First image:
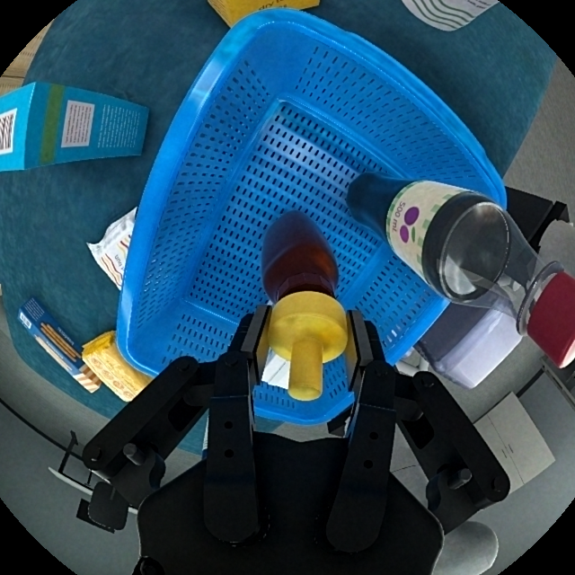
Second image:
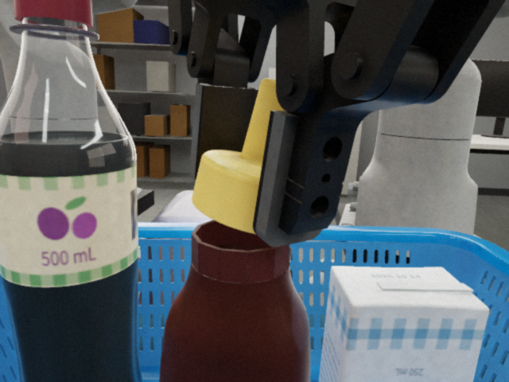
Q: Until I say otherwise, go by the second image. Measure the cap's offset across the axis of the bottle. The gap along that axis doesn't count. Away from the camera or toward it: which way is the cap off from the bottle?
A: away
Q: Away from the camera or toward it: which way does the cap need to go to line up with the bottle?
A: toward
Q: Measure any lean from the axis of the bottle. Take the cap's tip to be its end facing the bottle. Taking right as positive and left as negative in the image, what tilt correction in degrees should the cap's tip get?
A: 13°
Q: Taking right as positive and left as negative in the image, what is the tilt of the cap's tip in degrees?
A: -13°
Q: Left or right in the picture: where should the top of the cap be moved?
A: Left
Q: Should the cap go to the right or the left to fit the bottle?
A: It should go to the left.
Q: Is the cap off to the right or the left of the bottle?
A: It's off to the right.
